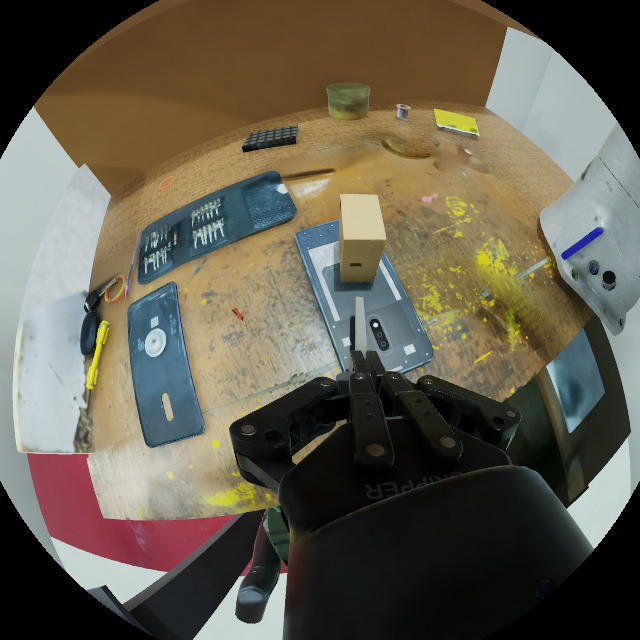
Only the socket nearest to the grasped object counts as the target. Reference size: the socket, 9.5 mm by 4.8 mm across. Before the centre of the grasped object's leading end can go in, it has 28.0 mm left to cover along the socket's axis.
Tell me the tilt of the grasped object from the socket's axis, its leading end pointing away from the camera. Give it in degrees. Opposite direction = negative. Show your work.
If it were straight, the grasped object would be seen about 65° from end-on
It's seen about 67° from end-on
Its tail end leans 67 - 65 = 2° away from the camera, so its leading end points towards the camera
Answer: -2
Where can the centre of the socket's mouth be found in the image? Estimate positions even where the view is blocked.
(355, 264)
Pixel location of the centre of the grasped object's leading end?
(359, 297)
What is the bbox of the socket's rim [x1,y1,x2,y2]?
[349, 263, 361, 266]
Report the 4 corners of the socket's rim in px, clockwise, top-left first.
(350, 263), (361, 263), (361, 266), (349, 266)
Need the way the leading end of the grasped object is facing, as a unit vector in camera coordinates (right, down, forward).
[0.02, -0.95, 0.31]
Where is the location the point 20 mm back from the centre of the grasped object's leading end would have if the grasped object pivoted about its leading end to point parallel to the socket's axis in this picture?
(361, 322)
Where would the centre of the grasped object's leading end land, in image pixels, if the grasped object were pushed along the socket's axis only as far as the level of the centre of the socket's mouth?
(356, 266)
